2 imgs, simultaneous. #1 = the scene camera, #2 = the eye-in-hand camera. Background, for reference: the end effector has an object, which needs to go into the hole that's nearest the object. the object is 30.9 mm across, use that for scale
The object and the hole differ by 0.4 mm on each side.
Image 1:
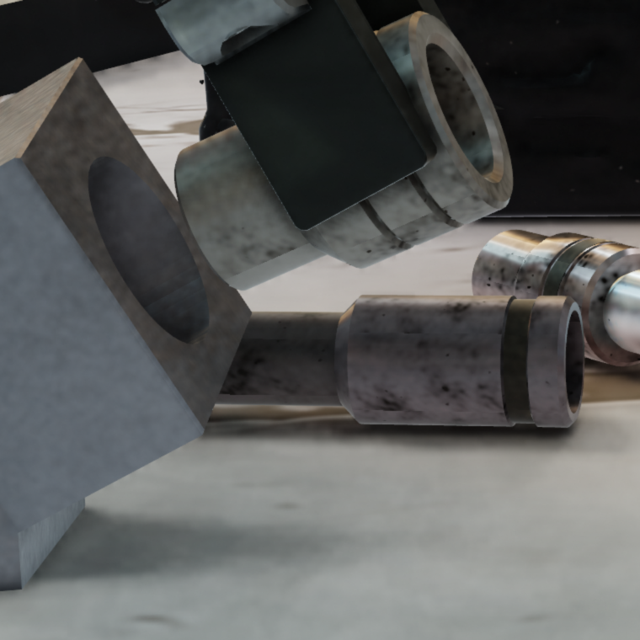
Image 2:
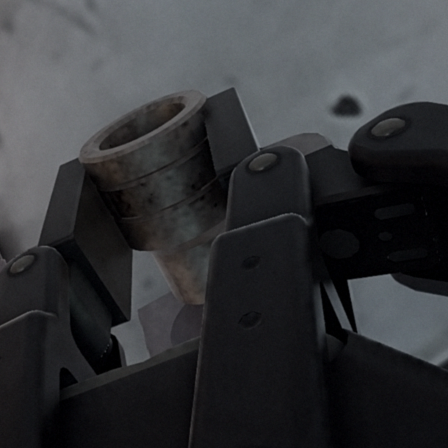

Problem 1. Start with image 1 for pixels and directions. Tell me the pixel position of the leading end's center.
(211, 220)
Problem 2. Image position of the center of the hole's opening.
(149, 249)
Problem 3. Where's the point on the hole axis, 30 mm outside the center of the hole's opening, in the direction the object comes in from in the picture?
(316, 156)
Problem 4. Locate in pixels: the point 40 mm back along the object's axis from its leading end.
(449, 114)
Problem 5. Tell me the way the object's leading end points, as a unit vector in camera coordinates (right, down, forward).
[-0.85, 0.37, 0.38]
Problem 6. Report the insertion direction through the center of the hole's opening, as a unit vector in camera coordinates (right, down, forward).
[-0.81, 0.45, 0.37]
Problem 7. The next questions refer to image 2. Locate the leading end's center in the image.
(217, 275)
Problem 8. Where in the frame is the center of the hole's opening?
(226, 315)
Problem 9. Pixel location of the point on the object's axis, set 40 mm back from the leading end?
(144, 132)
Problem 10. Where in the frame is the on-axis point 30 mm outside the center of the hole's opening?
(174, 224)
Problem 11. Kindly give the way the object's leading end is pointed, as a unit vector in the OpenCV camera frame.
[0.43, 0.81, 0.40]
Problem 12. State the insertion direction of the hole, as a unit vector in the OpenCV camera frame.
[0.44, 0.77, 0.46]
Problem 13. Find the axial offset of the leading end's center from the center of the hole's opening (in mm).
11.9 mm
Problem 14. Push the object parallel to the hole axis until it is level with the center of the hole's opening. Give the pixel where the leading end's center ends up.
(236, 309)
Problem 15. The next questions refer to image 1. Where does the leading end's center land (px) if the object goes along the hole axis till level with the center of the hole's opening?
(146, 257)
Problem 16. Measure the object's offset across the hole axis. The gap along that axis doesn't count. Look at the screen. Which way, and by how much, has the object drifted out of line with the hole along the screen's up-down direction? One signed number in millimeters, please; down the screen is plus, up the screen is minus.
+0.8 mm
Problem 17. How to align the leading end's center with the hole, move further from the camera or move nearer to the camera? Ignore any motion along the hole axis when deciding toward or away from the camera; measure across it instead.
further
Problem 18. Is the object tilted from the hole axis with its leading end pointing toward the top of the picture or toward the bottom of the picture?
up
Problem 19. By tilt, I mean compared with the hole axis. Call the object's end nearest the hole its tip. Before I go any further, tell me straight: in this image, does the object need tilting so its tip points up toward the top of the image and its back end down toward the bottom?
No
